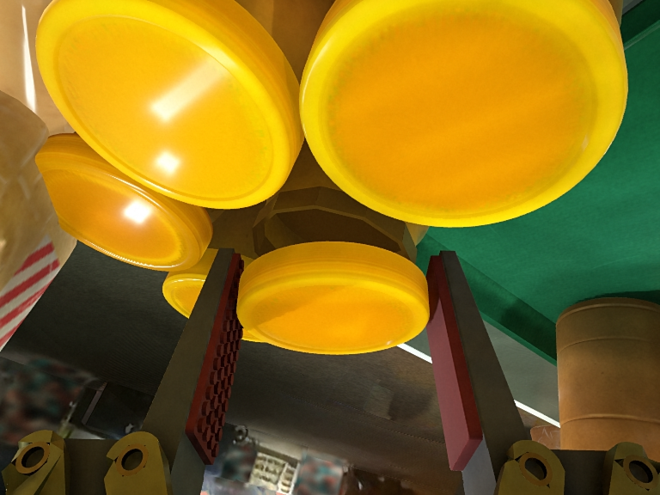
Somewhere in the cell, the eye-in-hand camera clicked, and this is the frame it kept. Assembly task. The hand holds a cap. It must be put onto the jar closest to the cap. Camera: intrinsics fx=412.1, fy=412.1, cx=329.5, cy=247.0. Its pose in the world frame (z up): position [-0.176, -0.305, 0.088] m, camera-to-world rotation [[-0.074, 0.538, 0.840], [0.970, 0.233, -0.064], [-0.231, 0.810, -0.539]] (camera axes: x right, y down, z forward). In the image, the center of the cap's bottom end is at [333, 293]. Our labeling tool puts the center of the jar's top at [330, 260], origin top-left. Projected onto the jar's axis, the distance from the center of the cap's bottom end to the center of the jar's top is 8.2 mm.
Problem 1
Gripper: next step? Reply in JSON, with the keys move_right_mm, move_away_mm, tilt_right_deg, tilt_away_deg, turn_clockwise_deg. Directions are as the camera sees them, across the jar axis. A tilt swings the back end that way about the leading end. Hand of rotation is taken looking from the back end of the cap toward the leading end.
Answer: {"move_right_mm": -3.6, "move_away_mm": -5.7, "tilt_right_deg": -12, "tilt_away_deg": 1, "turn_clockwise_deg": 0}
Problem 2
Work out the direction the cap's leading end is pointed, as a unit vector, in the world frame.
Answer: [0.01, -0.21, -0.98]
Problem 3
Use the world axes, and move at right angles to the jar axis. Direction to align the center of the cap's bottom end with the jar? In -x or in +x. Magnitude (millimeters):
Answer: 5.9 mm -x
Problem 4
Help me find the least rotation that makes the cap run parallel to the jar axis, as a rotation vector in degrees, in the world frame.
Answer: [12, 1, 0]
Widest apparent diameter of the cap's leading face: 188 px
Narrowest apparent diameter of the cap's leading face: 88 px
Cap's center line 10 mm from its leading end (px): [332, 322]
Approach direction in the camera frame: [0.23, -0.81, 0.54]
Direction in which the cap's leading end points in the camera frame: [0.02, -0.83, 0.55]
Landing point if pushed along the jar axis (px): [338, 271]
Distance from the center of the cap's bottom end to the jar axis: 6.8 mm
